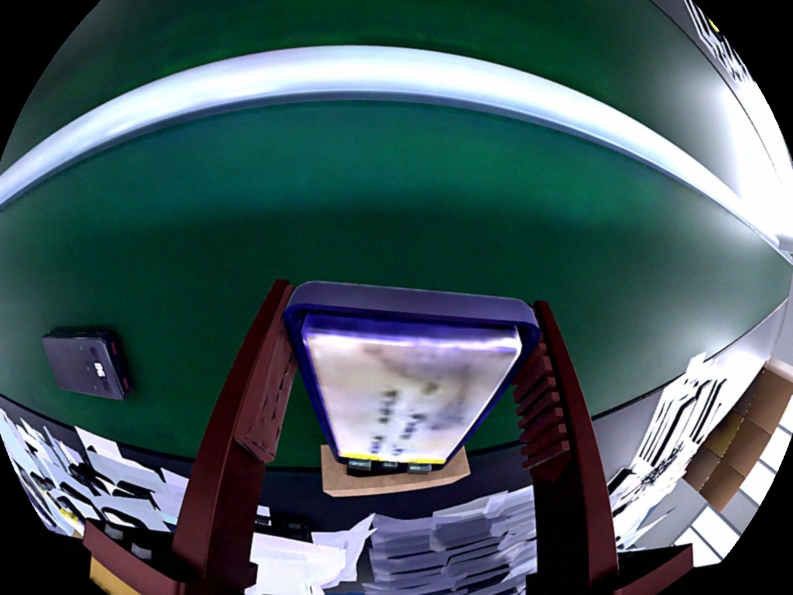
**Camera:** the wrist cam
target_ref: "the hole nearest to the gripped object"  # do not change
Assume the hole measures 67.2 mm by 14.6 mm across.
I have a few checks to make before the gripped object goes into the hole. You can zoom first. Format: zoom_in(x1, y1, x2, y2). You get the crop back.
zoom_in(220, 275, 540, 595)
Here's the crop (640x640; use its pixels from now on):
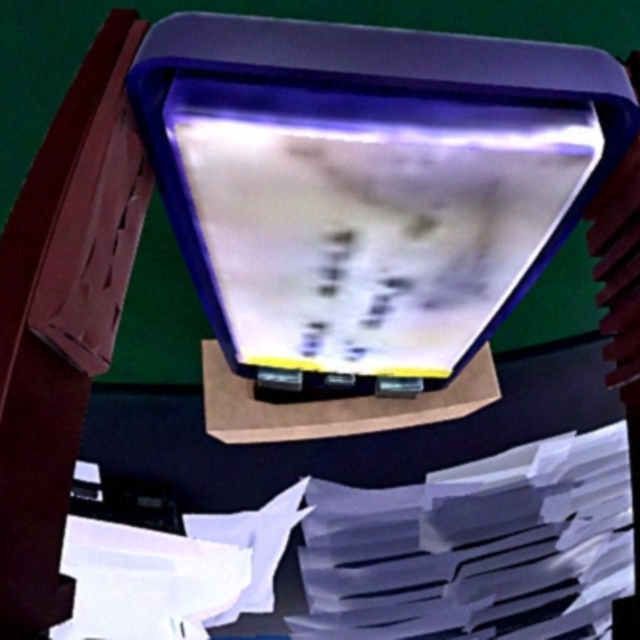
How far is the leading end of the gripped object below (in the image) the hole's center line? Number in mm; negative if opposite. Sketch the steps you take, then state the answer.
Leading end at (339, 378), hole at (353, 375)
Gap along the axis ≈ 0.4 mm
Pushed straight in, it lands at (339, 378)
Its miss has a component of 2.8 px down in the image
Scale that way ≈ 2.98 px/mm
Offset = 2.8 / 2.98 = 0.9 mm
Final answer: 0.9
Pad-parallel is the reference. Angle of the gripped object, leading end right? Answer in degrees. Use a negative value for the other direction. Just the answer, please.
0
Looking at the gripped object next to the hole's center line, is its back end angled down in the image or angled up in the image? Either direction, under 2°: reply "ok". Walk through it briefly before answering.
Leading end at (339, 378)
50 mm back along its center line: (349, 327)
If it were straight, that would be at (350, 341)
The difference has a component of 14.6 px up in the image
At about 3.94 px/mm, that's 14.6 / 3.94 = 3.7 mm
Its back end leans asin(3.7 / 50) = 4° that way, so its leading end points down in the image
Final answer: up
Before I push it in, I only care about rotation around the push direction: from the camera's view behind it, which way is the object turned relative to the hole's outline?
Clockwise
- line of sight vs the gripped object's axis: 15°
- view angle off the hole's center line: 11°
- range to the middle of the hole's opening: 19.1 cm
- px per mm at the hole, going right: 3.2
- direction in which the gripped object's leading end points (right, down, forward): [-0.07, 0.74, 0.67]
